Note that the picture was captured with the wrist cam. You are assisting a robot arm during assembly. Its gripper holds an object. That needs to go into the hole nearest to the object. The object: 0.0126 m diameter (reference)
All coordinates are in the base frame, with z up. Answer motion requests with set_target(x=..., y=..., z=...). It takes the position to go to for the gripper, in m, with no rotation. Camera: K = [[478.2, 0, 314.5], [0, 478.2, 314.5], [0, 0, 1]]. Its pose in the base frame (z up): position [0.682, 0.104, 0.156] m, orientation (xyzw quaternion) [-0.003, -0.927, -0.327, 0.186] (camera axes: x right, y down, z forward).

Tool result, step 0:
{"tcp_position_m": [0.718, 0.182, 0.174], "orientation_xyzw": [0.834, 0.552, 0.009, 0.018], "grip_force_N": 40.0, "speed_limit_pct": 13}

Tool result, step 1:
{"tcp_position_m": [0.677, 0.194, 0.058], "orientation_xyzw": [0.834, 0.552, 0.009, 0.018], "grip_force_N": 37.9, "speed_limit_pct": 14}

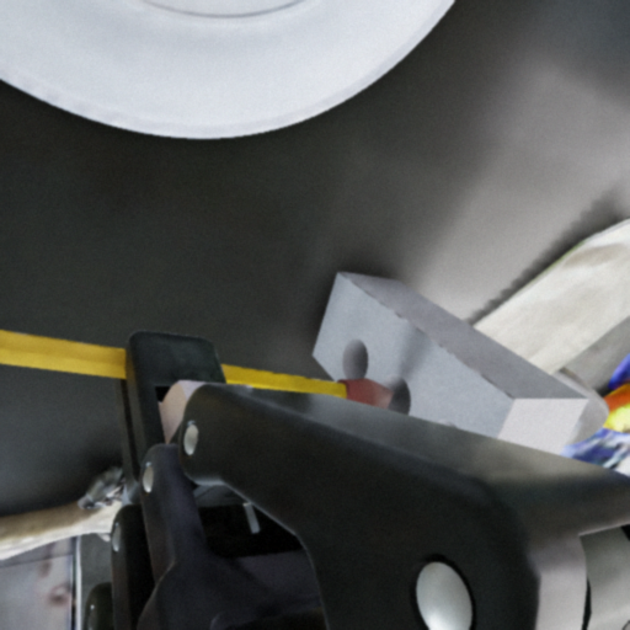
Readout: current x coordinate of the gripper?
0.677
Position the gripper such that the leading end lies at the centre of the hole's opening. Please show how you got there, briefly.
Now at [0.677, 0.194, 0.058]
Move by [-0.002, 0.001, 0.000]
x: 0.677 - 0.002 = 0.675
y: 0.194 + 0.001 = 0.195
z: 0.058 + 0.000 = 0.058
So: set_target(x=0.675, y=0.195, z=0.058)
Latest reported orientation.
[0.834, 0.552, 0.009, 0.018]
